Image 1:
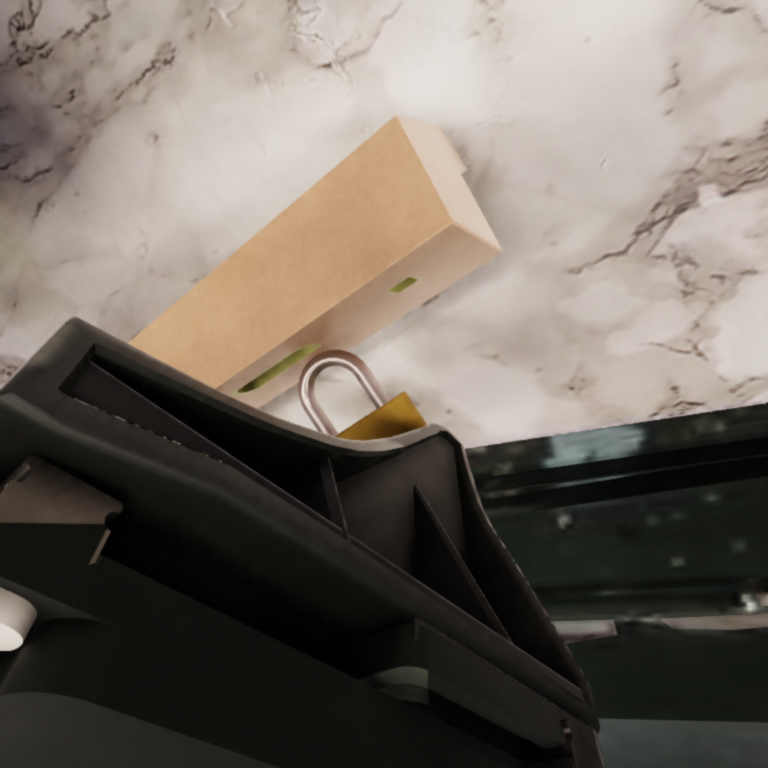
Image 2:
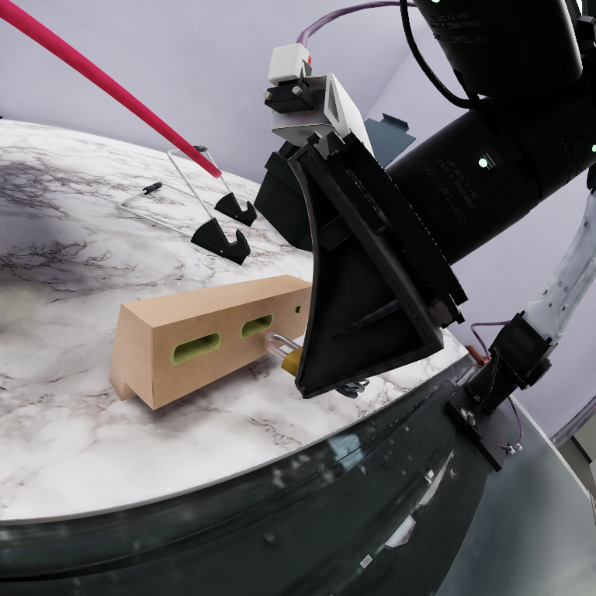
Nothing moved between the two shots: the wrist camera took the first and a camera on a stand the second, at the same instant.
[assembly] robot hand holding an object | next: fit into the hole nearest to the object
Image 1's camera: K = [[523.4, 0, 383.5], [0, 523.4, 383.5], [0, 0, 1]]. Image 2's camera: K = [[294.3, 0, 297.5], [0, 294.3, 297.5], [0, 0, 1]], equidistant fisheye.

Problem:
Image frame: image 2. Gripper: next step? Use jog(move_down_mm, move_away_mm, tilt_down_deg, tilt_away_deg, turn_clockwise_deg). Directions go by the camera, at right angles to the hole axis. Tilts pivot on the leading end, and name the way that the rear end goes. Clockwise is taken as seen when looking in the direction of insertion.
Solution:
jog(-3.6, -12.2, -7, -8, -8)

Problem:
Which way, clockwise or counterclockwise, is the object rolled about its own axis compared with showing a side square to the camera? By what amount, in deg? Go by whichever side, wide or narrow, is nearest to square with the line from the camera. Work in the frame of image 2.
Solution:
Counterclockwise, 24°

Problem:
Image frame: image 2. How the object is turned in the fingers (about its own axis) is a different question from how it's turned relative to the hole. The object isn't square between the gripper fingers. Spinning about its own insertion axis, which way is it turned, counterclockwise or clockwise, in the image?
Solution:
clockwise

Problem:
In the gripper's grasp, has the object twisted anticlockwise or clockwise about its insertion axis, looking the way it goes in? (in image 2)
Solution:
Clockwise
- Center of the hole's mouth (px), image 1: (275, 370)
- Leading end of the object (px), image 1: (314, 356)
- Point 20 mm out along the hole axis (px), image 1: (303, 430)
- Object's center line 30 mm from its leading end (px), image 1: (367, 437)
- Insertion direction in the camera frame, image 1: [-0.44, -0.89, 0.14]
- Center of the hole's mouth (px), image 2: (257, 325)
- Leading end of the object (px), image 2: (264, 334)
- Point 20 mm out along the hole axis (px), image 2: (284, 337)
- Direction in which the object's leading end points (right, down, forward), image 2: [-0.82, -0.47, 0.33]
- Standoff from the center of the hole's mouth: 0.2 mm
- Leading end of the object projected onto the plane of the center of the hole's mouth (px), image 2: (264, 334)
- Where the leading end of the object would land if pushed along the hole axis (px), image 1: (314, 355)

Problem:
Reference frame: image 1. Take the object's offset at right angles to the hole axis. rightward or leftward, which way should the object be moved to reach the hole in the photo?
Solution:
leftward

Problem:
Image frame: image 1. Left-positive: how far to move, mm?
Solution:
12.5 mm
